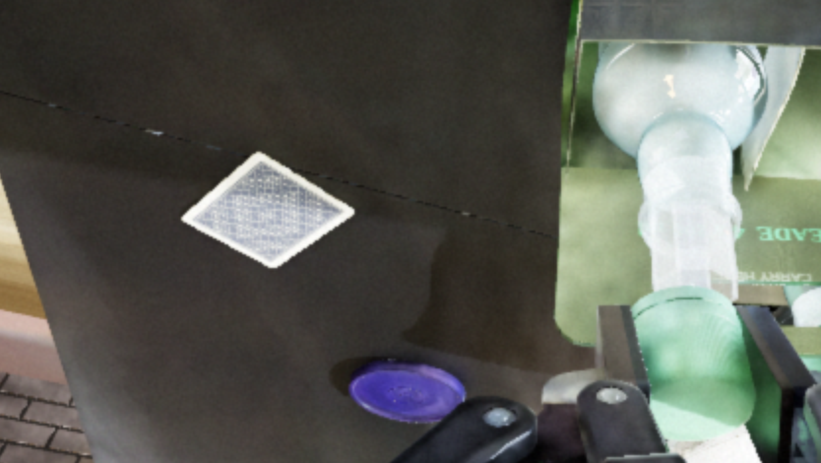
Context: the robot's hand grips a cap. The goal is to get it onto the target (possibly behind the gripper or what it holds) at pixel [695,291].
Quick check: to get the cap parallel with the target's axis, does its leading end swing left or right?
right
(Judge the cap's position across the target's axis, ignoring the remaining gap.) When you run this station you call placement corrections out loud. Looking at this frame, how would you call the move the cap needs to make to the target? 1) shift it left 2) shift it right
2
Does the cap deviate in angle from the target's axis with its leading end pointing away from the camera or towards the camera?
away
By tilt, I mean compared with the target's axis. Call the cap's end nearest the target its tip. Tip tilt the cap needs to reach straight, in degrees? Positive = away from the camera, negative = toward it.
-6°
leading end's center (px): (680, 321)
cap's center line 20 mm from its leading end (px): (693, 399)
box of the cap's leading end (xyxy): [625, 284, 736, 355]
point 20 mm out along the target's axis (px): (702, 369)
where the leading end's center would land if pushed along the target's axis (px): (678, 291)
